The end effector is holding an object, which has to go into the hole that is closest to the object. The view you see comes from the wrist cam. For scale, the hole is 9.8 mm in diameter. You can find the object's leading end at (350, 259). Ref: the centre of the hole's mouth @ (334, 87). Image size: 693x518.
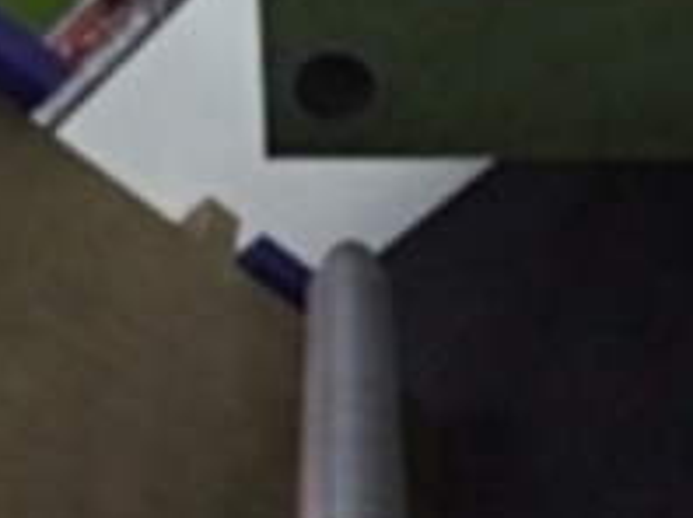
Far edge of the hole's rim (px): (333, 121)
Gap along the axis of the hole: 20.2 mm

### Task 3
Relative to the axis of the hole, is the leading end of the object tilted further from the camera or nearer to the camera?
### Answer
Further

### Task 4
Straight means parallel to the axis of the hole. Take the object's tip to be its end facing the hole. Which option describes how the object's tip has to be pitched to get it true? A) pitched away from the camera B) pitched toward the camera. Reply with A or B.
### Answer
B
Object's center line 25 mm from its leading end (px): (352, 471)
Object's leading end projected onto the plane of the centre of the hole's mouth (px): (351, 128)

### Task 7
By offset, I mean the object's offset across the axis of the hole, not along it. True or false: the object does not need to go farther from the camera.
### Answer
True

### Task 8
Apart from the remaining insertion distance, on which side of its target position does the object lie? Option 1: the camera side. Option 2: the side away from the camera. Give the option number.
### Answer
2
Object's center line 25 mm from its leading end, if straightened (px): (347, 510)
